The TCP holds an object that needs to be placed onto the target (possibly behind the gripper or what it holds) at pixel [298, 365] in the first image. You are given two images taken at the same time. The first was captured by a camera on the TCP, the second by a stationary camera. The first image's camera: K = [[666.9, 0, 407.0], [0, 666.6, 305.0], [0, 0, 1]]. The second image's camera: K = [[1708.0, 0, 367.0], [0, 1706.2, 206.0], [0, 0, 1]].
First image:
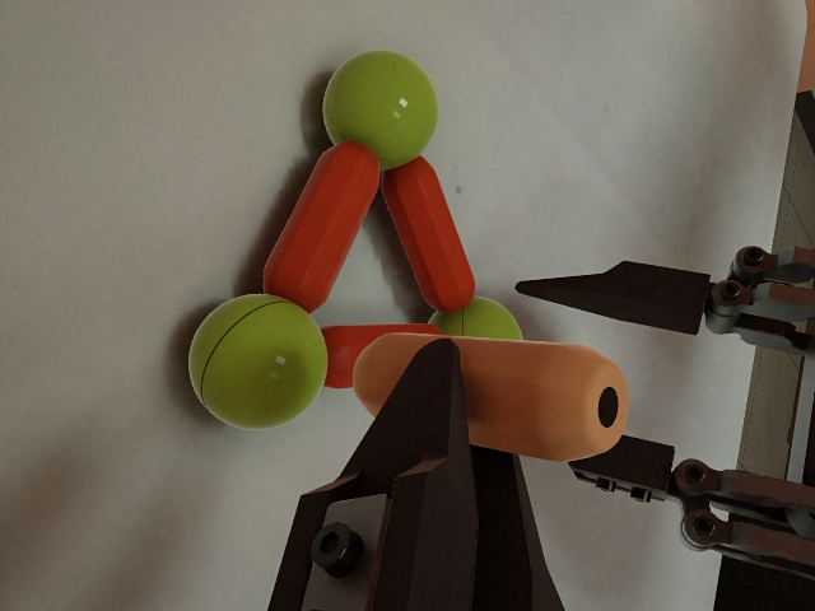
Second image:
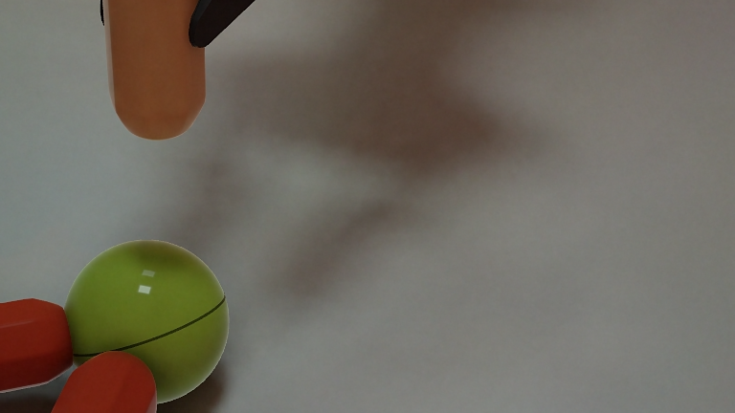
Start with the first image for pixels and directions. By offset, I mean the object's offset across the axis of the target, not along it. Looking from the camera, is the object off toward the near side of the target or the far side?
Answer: Near side
